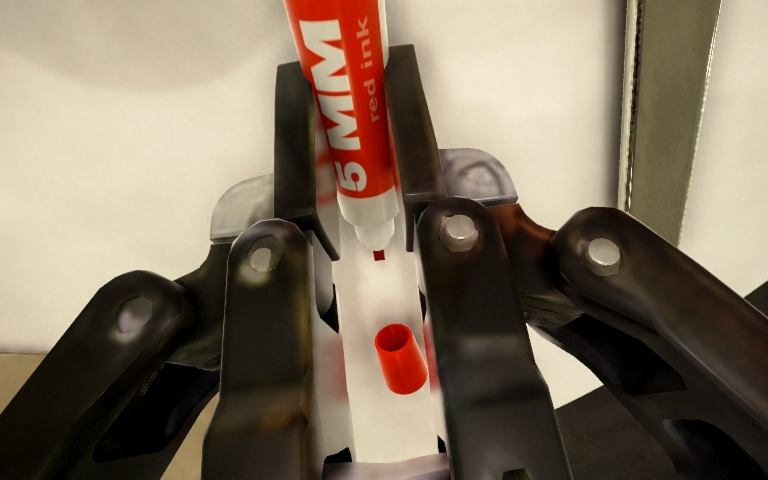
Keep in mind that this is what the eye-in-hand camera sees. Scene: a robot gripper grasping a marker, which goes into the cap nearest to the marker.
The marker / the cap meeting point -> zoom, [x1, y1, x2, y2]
[270, 140, 510, 380]
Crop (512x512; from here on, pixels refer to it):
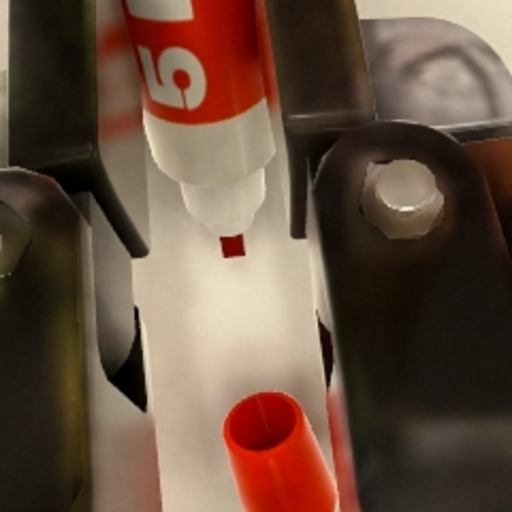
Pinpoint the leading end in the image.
(233, 249)
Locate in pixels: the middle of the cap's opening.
(262, 422)
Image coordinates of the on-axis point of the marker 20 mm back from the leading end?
(216, 149)
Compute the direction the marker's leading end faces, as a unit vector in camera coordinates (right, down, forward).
[0.10, 0.67, 0.73]
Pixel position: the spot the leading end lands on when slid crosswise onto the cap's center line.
(201, 251)
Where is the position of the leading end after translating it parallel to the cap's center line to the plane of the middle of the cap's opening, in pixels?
(290, 423)
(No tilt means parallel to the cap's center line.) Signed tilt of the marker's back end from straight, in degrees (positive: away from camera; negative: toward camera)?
-14°
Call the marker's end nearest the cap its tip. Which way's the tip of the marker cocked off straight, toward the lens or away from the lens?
Away
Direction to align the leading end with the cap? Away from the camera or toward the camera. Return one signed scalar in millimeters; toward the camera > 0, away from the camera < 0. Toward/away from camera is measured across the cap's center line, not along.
-2.2
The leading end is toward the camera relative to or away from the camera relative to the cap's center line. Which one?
toward
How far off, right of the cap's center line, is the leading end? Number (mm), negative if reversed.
4.7
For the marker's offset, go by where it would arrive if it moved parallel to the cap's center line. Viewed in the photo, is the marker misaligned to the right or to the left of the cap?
Right
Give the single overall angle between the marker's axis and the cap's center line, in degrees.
15
